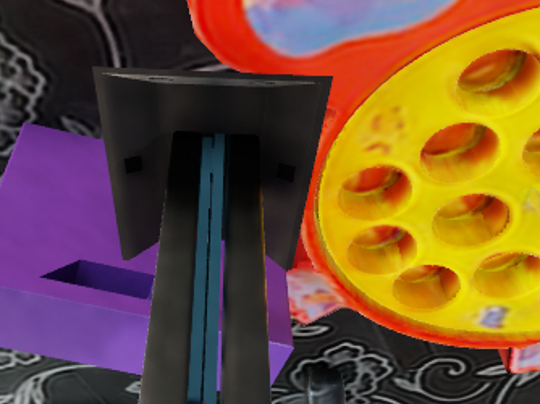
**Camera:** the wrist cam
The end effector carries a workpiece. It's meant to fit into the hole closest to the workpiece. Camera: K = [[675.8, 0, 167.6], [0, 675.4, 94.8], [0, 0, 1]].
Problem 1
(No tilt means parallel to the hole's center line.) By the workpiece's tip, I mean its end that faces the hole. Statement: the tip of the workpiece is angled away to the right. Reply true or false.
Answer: true

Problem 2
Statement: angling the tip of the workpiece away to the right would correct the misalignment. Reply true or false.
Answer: false

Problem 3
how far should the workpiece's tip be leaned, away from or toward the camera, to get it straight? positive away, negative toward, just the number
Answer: -15°

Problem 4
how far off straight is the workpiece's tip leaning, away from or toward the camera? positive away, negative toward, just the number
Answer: +15°

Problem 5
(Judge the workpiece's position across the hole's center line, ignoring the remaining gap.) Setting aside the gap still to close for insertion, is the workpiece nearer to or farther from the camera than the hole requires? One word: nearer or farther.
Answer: nearer

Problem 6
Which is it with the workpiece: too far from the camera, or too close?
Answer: Too close to the camera, 4.4 mm.

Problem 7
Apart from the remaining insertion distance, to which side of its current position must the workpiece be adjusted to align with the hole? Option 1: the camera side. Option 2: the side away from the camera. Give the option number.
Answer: 2

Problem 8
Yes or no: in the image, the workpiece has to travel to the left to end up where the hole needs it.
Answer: Yes
